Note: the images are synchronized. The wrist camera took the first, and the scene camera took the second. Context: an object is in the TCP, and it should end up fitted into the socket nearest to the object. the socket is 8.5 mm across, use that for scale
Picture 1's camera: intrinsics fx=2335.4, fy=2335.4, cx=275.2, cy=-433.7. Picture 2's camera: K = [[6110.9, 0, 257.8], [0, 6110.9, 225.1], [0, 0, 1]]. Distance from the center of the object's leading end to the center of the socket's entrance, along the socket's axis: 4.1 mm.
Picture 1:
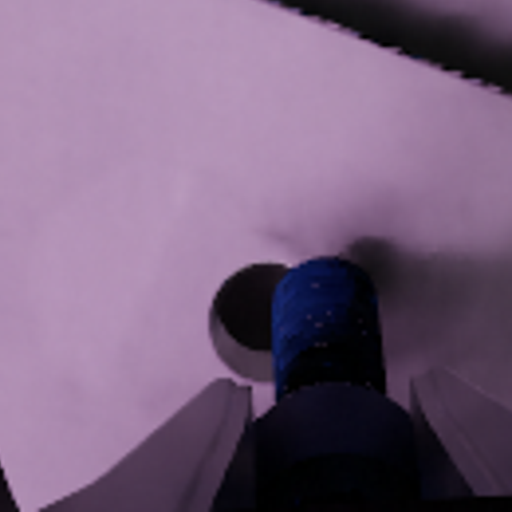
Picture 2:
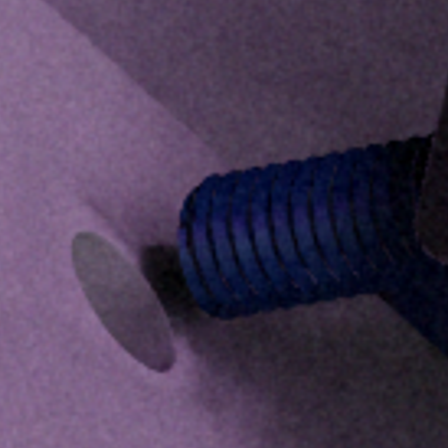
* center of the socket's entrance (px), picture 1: x=267, y=321
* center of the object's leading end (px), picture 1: x=324, y=300
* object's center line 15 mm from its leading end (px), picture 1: x=332, y=418
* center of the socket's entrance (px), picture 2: x=125, y=299
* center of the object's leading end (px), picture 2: x=214, y=248
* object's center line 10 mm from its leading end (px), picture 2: x=372, y=219
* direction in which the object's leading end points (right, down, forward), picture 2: [-0.85, 0.16, 0.50]
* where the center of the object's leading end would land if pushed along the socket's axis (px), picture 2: x=156, y=287
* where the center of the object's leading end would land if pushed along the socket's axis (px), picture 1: x=323, y=292
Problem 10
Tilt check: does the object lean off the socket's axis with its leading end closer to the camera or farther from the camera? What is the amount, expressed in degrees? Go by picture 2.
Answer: 12° farther
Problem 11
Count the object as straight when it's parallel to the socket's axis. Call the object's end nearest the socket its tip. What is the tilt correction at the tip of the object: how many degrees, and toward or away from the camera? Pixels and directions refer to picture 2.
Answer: 12° toward the camera
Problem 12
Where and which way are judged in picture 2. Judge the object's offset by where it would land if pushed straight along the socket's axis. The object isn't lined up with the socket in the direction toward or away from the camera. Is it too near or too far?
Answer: Too far
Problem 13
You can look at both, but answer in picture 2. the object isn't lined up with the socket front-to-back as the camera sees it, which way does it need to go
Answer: forward, toward the camera
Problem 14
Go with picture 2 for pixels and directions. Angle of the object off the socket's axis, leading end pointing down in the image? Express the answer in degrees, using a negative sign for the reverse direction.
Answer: -20
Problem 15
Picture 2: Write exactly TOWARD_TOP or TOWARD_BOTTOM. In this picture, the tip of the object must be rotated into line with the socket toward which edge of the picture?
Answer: TOWARD_BOTTOM
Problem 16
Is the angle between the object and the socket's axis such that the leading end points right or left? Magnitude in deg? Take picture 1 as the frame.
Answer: 1° left
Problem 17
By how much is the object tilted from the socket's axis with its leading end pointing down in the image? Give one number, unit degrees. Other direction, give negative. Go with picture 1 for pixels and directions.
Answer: -23
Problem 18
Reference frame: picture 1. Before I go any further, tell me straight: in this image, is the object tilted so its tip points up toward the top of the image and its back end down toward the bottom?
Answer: Yes
